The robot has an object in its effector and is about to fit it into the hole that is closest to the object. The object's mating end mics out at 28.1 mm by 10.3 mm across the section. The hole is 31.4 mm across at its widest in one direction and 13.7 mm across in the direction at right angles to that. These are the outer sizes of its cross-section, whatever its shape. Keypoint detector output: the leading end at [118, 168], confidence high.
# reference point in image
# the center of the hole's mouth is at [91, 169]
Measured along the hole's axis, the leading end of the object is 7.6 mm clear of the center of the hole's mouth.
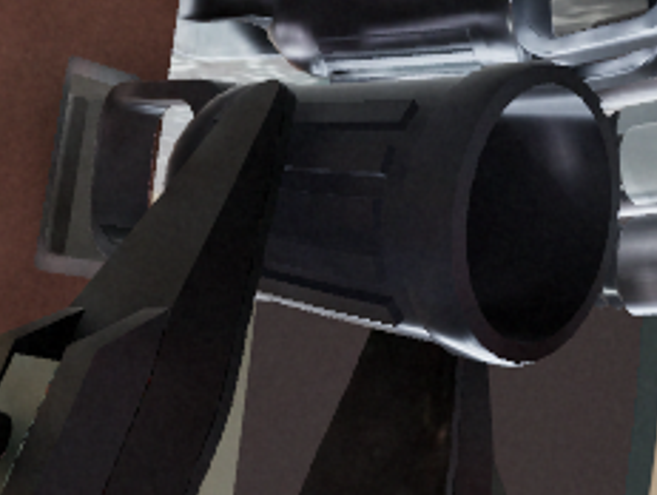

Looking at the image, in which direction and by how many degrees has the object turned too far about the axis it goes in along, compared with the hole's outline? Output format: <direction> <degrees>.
counterclockwise 7
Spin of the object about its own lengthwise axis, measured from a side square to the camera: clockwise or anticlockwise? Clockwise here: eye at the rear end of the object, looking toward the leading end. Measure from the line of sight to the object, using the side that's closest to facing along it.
anticlockwise
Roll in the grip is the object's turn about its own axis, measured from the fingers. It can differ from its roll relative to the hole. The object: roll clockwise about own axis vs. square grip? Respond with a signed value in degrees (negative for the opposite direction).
-27
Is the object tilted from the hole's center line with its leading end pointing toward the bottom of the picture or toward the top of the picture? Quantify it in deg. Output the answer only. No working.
6 degrees up
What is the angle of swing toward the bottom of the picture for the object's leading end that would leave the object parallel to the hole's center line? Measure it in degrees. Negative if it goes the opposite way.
+6
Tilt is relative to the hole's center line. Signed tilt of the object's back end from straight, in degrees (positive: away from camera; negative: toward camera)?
-7°
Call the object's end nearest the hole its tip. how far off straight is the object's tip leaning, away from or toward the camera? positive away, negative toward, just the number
+7°
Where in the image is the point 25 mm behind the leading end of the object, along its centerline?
[201, 183]
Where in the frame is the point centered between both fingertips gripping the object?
[364, 157]
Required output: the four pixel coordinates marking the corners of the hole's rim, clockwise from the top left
[72, 72], [136, 92], [111, 264], [43, 252]
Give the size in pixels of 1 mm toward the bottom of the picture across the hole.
5.7
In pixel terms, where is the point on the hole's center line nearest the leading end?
[116, 169]
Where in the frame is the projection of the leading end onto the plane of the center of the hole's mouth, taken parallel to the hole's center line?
[93, 168]
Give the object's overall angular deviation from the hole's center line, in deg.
9
